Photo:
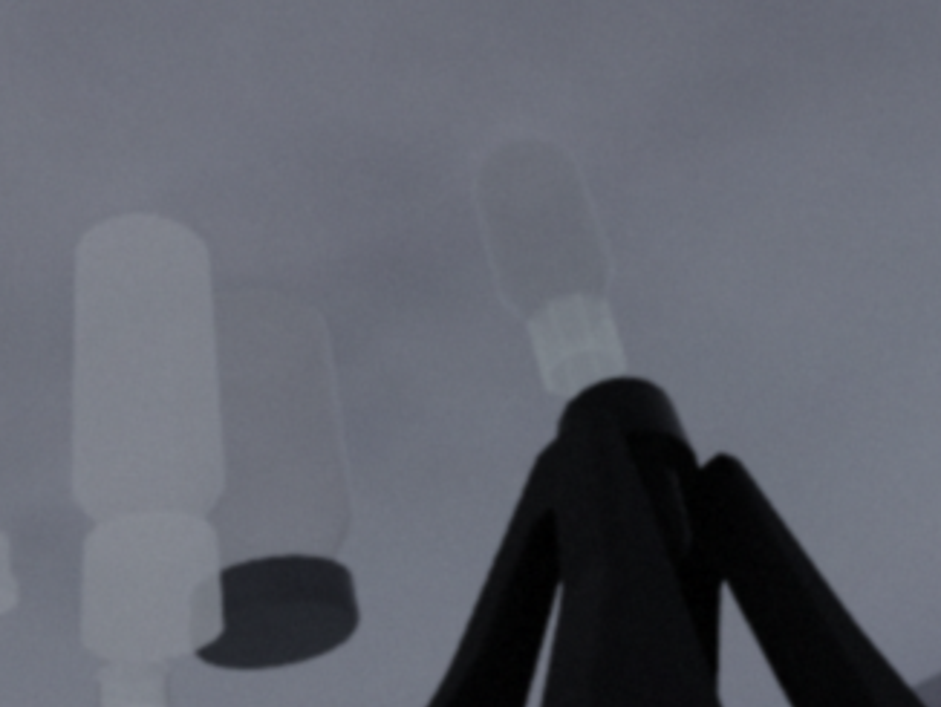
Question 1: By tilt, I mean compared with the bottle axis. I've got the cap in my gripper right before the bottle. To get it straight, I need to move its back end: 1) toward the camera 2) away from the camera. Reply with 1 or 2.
2
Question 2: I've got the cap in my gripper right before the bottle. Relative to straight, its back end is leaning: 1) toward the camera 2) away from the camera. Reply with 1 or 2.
1
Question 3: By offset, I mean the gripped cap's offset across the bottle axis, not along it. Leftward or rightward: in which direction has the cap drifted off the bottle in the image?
Rightward
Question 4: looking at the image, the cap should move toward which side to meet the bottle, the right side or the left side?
the left side
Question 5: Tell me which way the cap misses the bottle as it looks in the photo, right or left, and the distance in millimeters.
Right, 2.3 millimeters
